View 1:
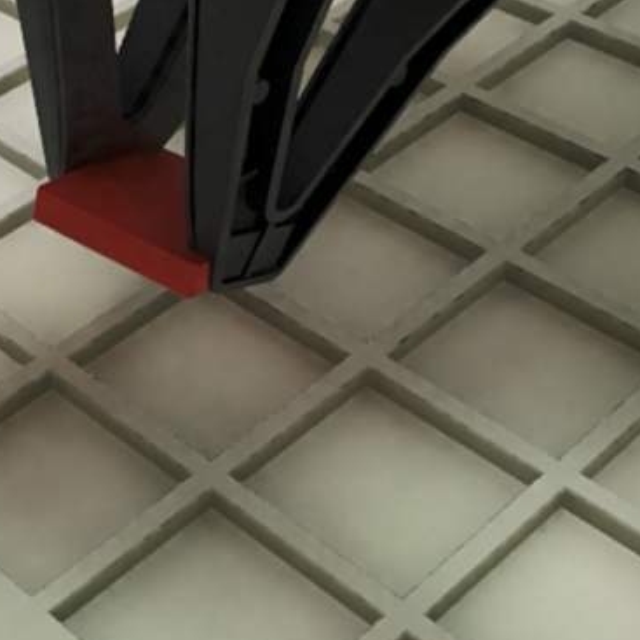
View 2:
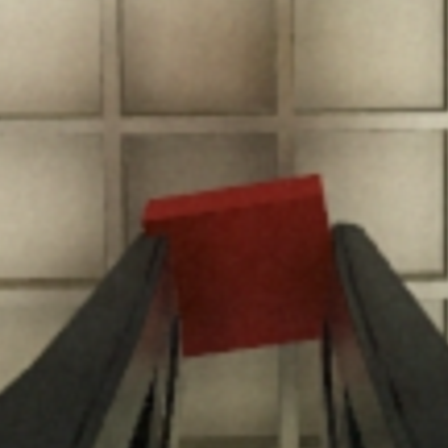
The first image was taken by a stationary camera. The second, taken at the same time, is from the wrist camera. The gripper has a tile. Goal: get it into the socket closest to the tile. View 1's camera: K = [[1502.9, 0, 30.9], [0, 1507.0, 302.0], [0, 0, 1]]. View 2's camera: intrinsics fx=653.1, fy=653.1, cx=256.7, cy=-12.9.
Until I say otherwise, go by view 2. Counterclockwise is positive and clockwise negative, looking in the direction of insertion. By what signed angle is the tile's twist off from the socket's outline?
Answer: +9.6°

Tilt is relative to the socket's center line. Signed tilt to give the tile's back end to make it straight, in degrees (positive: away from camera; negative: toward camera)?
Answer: -17.0°

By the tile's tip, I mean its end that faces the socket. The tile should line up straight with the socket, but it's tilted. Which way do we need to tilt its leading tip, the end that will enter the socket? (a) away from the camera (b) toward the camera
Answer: a

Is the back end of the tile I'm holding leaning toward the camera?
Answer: No.

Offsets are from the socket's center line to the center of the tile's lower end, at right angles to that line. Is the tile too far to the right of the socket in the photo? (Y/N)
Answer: Y

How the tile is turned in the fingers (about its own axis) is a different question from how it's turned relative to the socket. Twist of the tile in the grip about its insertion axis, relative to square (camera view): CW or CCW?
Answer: CCW
